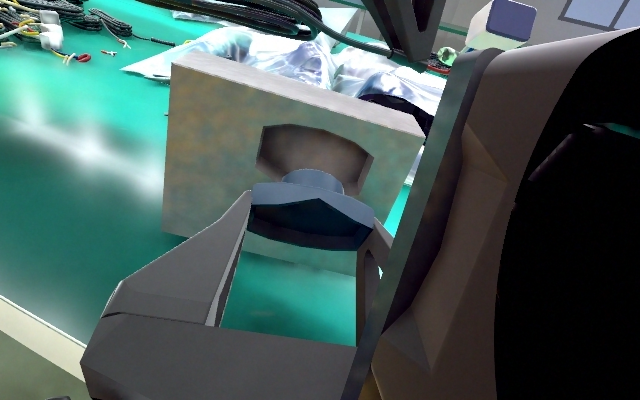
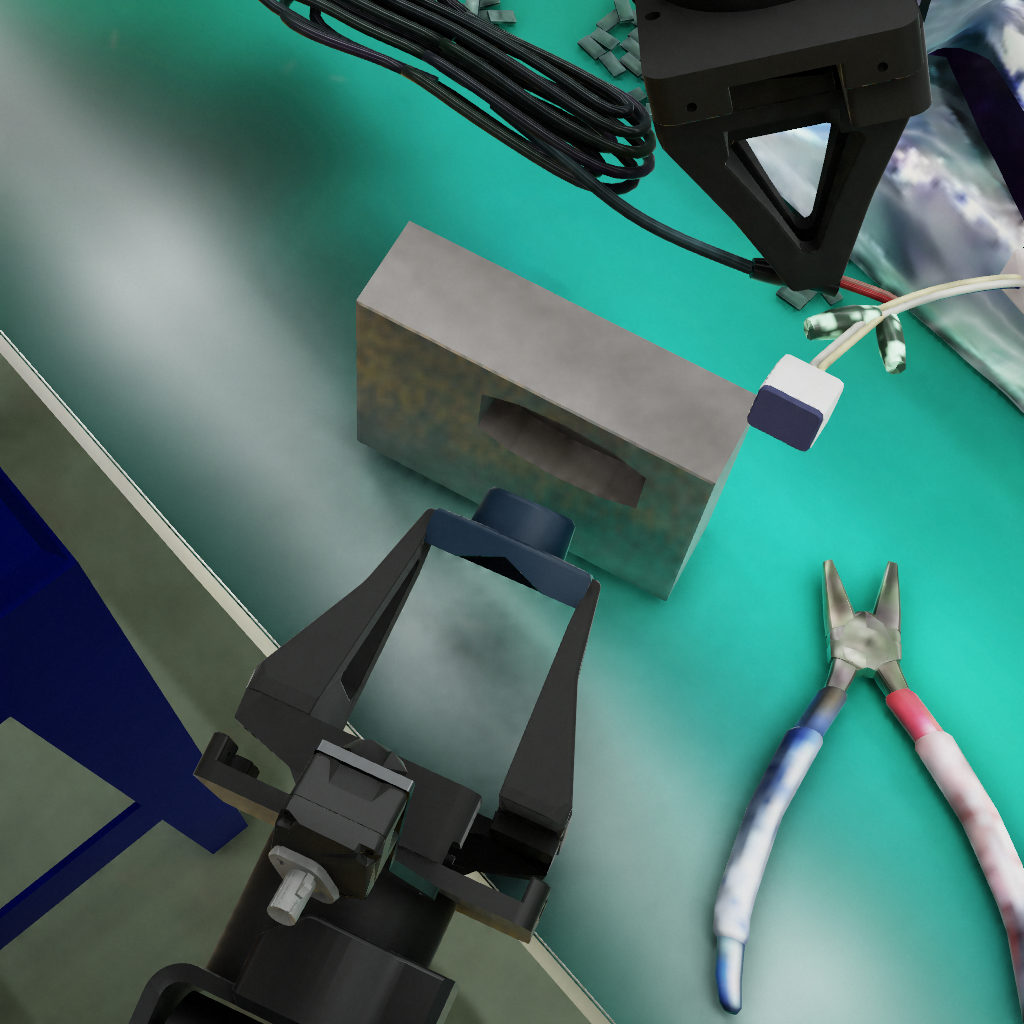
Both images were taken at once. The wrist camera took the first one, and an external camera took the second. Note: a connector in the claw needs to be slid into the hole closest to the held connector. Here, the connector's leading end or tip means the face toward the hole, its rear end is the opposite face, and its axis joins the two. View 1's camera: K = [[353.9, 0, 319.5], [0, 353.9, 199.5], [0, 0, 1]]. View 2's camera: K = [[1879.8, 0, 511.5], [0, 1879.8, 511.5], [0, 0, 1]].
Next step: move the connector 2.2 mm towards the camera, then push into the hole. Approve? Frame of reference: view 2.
Not yet. Tilt the connector's rear end 6.7° left and 21.2° towards the camera, pivoting on its leading end. Then make that move, and slide it straight in.
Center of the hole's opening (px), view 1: (313, 162)
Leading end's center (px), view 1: (312, 185)
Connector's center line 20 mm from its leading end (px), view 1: (308, 222)
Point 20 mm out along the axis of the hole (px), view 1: (311, 182)
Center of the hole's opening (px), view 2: (559, 451)
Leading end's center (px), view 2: (534, 503)
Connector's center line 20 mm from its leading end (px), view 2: (507, 565)
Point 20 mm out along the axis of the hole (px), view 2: (528, 504)
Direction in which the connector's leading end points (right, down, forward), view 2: [0.40, -0.91, 0.02]
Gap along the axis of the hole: 17.9 mm
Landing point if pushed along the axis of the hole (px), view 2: (561, 456)
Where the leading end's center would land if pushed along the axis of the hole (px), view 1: (314, 167)
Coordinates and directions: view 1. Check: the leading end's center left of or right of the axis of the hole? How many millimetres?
Right, 0.5 mm
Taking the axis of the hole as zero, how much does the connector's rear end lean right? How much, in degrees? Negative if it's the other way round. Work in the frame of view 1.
-0.2
